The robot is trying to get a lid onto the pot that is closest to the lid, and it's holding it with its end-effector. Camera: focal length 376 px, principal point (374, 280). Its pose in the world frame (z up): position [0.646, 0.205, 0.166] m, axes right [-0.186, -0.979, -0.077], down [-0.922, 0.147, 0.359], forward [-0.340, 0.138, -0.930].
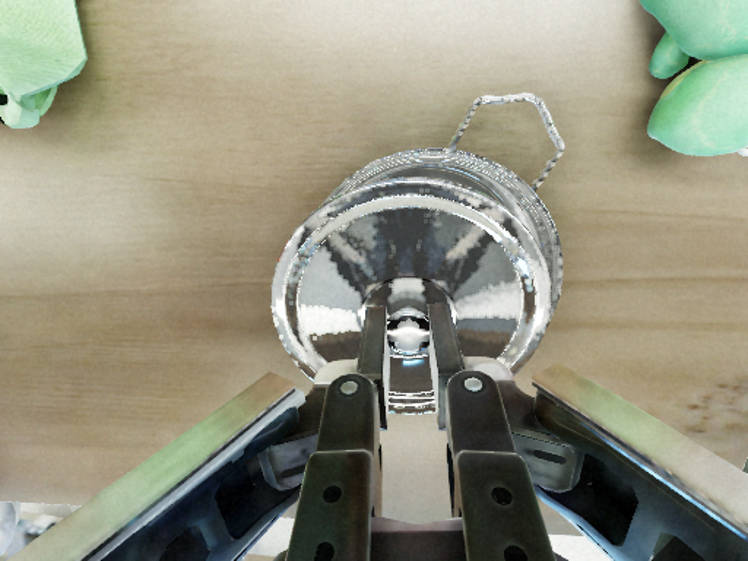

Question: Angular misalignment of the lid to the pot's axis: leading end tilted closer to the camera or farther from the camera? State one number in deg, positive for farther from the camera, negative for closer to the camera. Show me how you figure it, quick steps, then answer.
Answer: Leading end at (407, 313)
10 mm back along its center line: (408, 330)
If it were straight, that would be at (407, 326)
The difference has a component of 3.6 px farther from the camera
At about 2.61 px/mm, that's 3.6 / 2.61 = 1.4 mm
Its tail end leans asin(1.4 / 10) = 8° that way, so its leading end points closer to the camera
So: -8

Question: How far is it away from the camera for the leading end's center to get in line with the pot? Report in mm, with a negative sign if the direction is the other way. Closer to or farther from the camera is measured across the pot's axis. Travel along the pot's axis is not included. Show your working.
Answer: Leading end at (407, 313), pot at (427, 285)
Gap along the axis ≈ 11.2 mm
Pushed straight on, it lands at (407, 301)
Its miss has a component of 14.0 px farther from the camera
Scale that way ≈ 2.37 px/mm
Offset = 14.0 / 2.37 = 5.9 mm
So: -5.9

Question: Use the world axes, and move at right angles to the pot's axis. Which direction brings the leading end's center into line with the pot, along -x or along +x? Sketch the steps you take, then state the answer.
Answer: Move right ≈ 8.1 mm, along [-0.08, -1.00, 0.00]
Move farther from the camera ≈ -5.9 mm, along [-1.00, 0.08, 0.00]
x: 8.1 × -0.08 + -5.9 × -1.0 = 5.3 mm
So: +x

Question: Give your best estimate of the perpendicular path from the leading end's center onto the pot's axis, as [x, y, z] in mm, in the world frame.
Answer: [5.3, -8.5, 0.0]

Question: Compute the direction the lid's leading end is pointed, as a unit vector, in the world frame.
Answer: [0.14, -0.01, -0.99]

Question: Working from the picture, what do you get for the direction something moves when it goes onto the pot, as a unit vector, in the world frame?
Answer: [0.00, 0.00, -1.00]

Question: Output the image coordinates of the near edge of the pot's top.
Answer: (418, 147)

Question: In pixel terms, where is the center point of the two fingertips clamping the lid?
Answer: (408, 328)

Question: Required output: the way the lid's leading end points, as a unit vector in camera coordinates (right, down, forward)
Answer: [0.06, -0.48, 0.87]

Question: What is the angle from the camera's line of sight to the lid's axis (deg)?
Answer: 34 degrees

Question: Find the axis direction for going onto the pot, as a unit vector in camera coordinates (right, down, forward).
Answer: [0.08, -0.36, 0.93]
